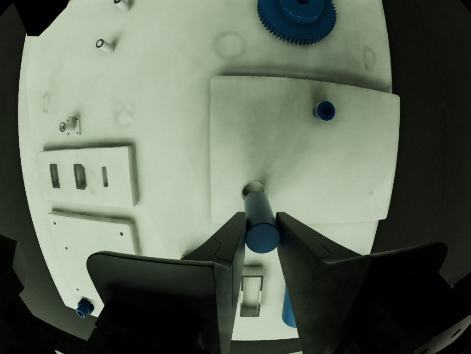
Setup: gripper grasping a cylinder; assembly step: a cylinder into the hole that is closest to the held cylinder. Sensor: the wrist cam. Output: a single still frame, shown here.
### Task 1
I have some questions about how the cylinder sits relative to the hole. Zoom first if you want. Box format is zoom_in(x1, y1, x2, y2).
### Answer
zoom_in(210, 150, 310, 250)
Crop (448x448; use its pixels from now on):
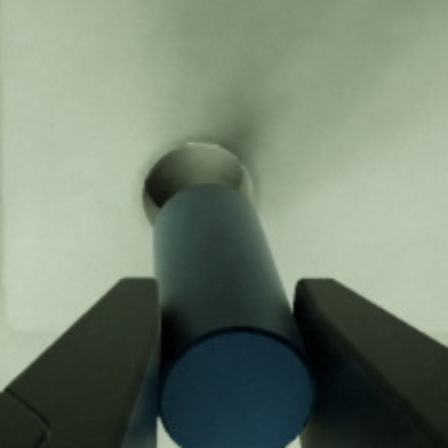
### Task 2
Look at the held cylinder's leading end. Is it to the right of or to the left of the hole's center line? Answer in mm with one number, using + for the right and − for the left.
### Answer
0.2
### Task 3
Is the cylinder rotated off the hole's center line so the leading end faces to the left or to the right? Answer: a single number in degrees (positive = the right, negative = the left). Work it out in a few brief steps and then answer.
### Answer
Leading end at x=207, y=235
30 mm back along its center line: x=222, y=320
If it were straight, that would be at x=224, y=320
The difference has a component of 1.7 px to the left
At about 8.55 px/mm, that's 1.7 / 8.55 = 0.2 mm
Its back end leans asin(0.2 / 30) = 0° that way
So: 0
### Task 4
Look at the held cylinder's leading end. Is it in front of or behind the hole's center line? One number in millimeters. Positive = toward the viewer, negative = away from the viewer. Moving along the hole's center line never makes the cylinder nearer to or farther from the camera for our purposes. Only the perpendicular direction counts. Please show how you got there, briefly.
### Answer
Leading end at x=207, y=235, hole at x=197, y=196
Gap along the axis ≈ 13.3 mm
Pushed straight in, it lands at x=201, y=206
Its miss has a component of 11.0 px away from the viewer
Scale that way ≈ 6.0 px/mm
Offset = 11.0 / 6.0 = 1.8 mm
So: -1.8
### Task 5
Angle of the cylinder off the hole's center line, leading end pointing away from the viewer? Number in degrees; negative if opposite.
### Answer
0
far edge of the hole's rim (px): x=208, y=246
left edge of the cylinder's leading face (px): x=153, y=245
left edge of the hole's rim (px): x=144, y=207
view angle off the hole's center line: 18°
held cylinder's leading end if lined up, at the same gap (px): x=203, y=223
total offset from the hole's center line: 1.8 mm
